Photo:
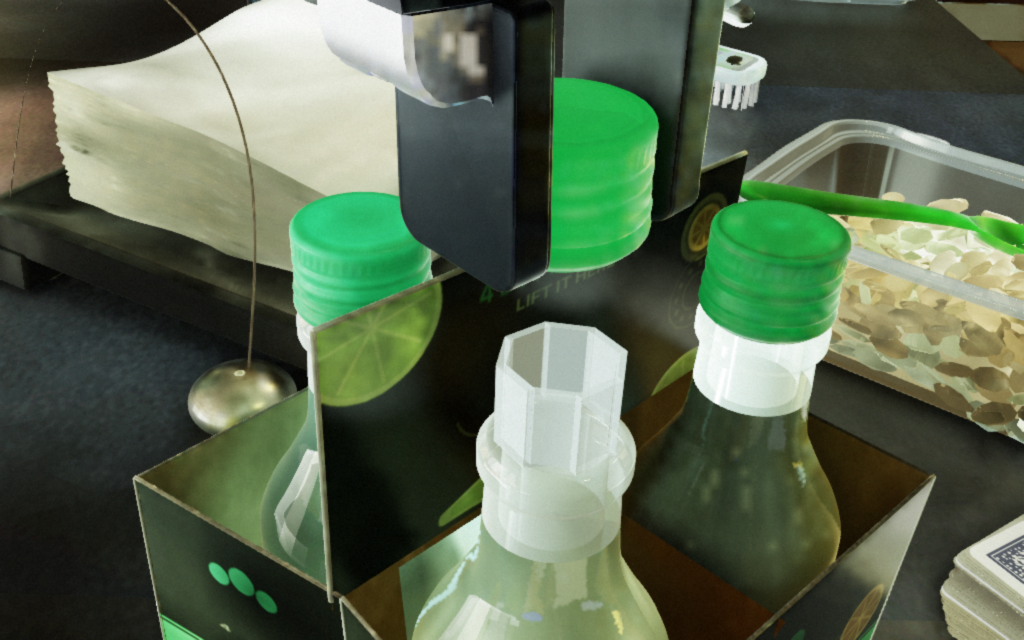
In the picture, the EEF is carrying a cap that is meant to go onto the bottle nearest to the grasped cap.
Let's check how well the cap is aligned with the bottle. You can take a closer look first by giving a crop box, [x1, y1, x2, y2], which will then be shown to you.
[260, 50, 720, 510]
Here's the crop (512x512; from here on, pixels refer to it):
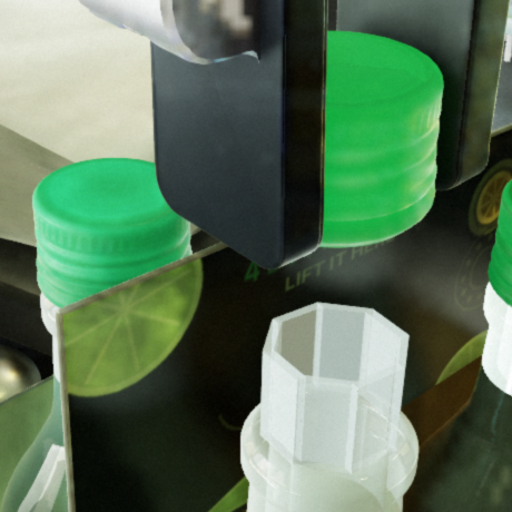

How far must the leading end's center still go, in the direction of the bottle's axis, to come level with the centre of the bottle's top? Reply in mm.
21 mm

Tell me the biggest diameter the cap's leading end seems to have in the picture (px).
201

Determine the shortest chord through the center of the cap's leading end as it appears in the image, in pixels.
98

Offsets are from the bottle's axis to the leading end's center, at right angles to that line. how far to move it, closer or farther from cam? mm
closer, 1 mm

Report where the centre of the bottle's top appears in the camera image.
(336, 342)

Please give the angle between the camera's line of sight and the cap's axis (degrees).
61

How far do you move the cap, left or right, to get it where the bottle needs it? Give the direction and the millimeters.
2 mm right

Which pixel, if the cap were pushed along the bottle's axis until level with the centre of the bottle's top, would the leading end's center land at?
(321, 339)

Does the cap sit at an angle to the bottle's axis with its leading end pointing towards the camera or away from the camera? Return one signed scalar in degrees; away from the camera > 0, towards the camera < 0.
1

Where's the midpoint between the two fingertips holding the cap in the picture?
(333, 188)

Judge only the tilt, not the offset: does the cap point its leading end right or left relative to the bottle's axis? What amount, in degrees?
1° right

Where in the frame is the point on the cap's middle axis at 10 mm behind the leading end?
(334, 127)
